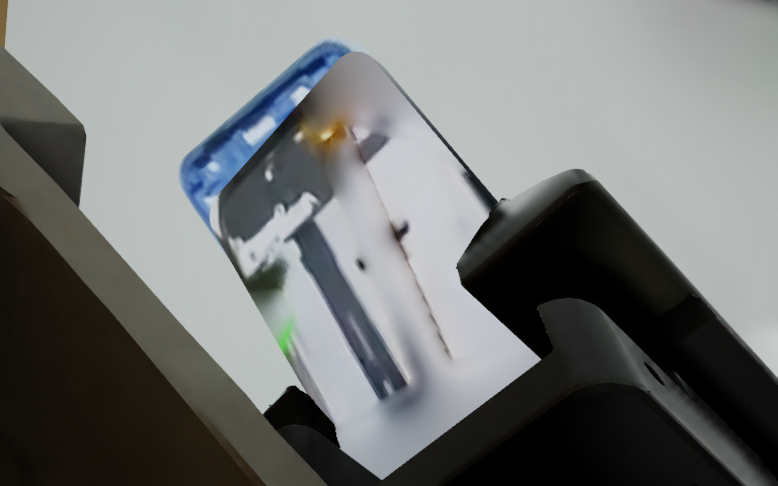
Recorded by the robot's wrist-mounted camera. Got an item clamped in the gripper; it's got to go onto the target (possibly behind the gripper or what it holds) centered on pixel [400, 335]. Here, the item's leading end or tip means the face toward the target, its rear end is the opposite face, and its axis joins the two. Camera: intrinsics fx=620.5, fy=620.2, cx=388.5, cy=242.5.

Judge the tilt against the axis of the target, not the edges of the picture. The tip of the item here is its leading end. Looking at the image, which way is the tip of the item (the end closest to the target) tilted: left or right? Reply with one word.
right
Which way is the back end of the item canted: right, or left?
It's canted left.
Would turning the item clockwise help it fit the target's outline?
Yes.
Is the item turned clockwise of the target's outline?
No.
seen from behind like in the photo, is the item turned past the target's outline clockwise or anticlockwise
anticlockwise
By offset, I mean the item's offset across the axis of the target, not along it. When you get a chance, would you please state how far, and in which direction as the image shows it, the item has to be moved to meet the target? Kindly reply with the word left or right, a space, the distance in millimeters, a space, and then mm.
left 15 mm
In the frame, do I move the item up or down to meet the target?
down
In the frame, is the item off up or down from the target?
up
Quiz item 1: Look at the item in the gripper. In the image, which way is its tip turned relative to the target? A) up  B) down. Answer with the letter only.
B
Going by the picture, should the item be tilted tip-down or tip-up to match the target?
tip-up
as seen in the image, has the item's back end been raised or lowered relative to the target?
it's been raised.
